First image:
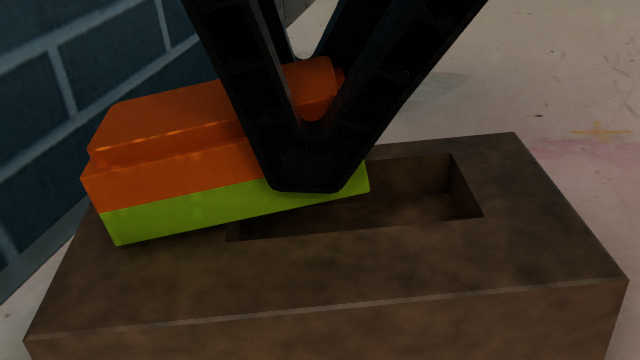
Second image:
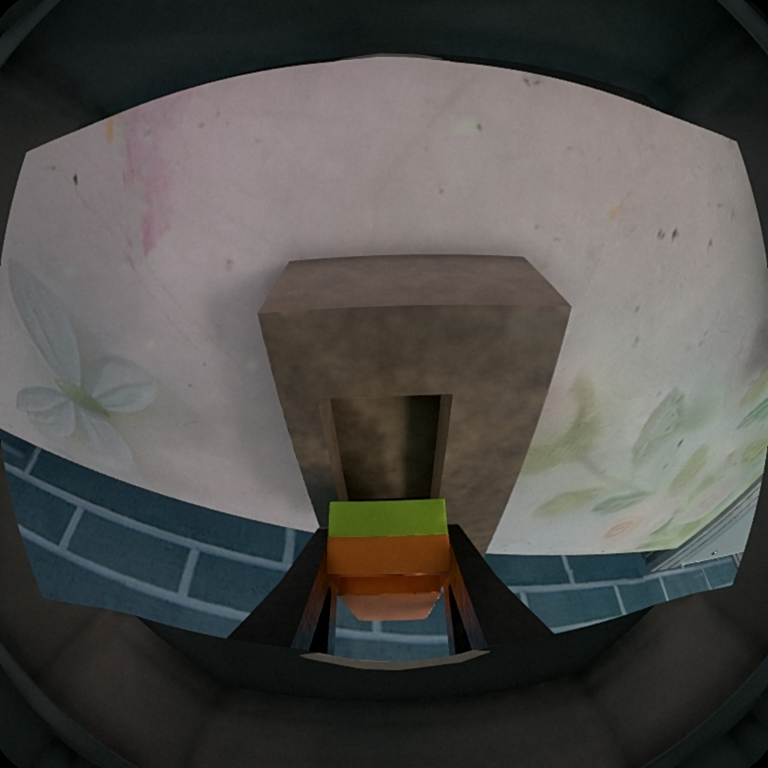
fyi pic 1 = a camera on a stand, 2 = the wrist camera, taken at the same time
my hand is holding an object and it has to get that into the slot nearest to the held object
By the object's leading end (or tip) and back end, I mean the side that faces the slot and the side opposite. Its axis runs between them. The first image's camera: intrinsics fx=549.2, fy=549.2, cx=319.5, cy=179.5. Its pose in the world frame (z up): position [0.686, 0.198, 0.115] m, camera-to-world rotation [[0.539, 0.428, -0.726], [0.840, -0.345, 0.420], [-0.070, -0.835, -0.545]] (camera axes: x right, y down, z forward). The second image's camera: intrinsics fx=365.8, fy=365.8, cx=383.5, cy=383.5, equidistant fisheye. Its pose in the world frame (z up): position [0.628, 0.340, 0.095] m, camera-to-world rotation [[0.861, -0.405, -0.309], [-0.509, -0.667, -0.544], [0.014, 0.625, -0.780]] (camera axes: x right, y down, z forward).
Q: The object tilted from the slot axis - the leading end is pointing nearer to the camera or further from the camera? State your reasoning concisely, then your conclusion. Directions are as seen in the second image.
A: If it were straight, the object would be seen about 63° from end-on
It's seen about 71° from end-on
Its back end leans 71 - 63 = 8° further from the camera, so its leading end points nearer to the camera
So: Nearer
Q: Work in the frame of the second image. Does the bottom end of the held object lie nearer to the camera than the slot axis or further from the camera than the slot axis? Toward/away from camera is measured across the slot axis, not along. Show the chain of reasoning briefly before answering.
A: The second image: leading end at (389, 539), slot at (388, 479)
The first image: leading end at (244, 184), slot at (348, 193)
Let g be the gap along the axis, d the offset away from the second image's camera, and s the offset to the right in the second image
s ≈ -0.1 mm
In the second image it looks 20.7 mm out along the axis: 0.81 g + 0.59 d = 20.7
In the first image it looks -27.0 mm across the axis (right is positive): -1.0 d + 0.07 s = -27.0
Solving: g = 5.9 mm, d = 27.0 mm
So: Further
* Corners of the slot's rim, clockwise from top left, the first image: (233, 173), (450, 152), (485, 217), (224, 242)
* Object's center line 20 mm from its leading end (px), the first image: (220, 117)
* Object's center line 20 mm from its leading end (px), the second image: (390, 596)
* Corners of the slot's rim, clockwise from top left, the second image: (317, 398), (453, 393), (434, 529), (346, 531)
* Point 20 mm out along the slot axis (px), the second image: (389, 541)
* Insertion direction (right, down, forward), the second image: [-0.01, -0.63, 0.78]
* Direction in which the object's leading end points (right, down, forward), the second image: [-0.01, -0.73, 0.69]
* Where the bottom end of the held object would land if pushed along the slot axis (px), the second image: (389, 524)
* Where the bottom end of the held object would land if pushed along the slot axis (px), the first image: (247, 202)
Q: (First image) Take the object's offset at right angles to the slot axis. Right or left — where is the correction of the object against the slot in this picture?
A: Right
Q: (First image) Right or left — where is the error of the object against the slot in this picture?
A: Left
